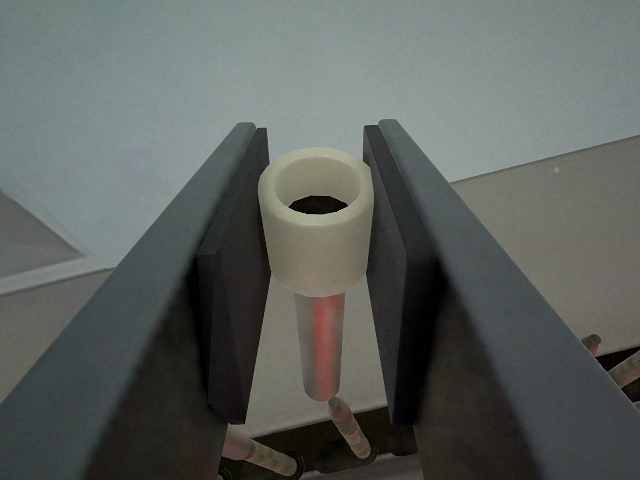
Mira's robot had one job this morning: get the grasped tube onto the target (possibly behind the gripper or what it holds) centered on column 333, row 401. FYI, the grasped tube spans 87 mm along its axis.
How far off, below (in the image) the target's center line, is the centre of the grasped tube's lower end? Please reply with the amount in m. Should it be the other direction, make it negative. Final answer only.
0.0000
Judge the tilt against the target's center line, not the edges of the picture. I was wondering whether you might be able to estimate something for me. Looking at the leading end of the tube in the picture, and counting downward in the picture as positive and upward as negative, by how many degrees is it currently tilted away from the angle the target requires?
+9°
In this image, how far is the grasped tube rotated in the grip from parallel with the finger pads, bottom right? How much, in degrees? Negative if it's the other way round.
-1
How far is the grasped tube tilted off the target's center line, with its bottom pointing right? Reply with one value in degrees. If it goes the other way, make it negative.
-8
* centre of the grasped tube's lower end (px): (321, 383)
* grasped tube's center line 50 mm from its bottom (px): (319, 297)
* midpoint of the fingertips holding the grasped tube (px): (318, 187)
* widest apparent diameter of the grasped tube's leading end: 37 px
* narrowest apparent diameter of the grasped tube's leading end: 35 px
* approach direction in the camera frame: [0.16, 0.54, 0.83]
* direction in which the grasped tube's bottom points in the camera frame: [0.01, 0.67, 0.74]
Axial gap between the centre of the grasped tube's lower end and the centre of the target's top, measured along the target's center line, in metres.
Unclear from nearly end-on: roughly 0.0230 to 0.0410 m. A look from the side would settle it.
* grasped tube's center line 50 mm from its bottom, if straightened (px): (287, 328)
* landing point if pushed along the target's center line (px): (333, 402)
